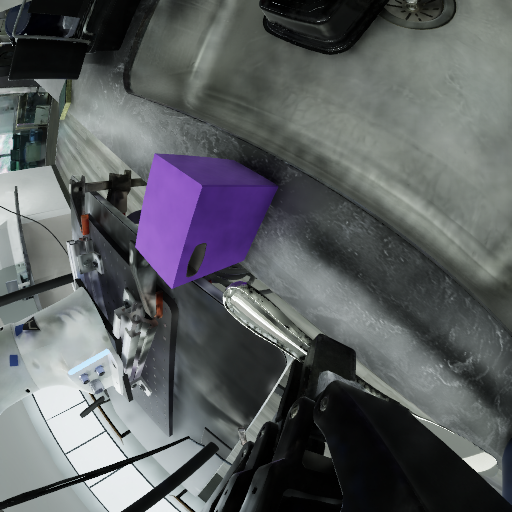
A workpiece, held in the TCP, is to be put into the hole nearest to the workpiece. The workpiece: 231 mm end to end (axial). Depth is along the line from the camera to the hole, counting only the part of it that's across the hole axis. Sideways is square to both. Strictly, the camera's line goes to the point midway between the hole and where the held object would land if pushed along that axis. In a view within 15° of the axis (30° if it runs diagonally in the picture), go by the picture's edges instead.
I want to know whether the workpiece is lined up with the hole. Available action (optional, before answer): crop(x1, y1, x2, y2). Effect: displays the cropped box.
crop(120, 240, 330, 450)
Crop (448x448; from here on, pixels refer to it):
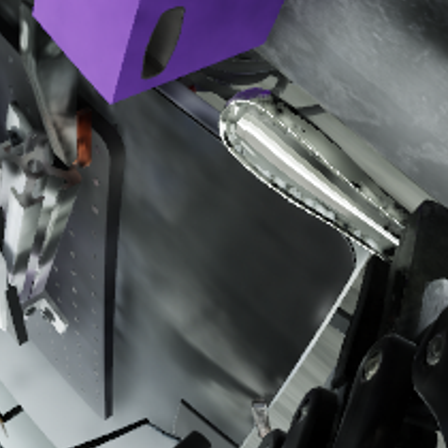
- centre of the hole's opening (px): (162, 44)
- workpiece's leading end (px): (227, 104)
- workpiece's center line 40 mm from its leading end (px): (358, 208)
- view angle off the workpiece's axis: 72°
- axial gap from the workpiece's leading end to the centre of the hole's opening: 25.3 mm
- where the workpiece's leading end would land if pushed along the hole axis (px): (161, 43)

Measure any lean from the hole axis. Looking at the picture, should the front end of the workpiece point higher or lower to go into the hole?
higher

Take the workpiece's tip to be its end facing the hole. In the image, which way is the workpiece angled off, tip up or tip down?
Tip down

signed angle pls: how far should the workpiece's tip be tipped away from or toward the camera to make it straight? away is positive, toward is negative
+3°

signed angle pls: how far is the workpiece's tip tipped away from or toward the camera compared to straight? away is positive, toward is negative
-3°
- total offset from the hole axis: 0.4 mm
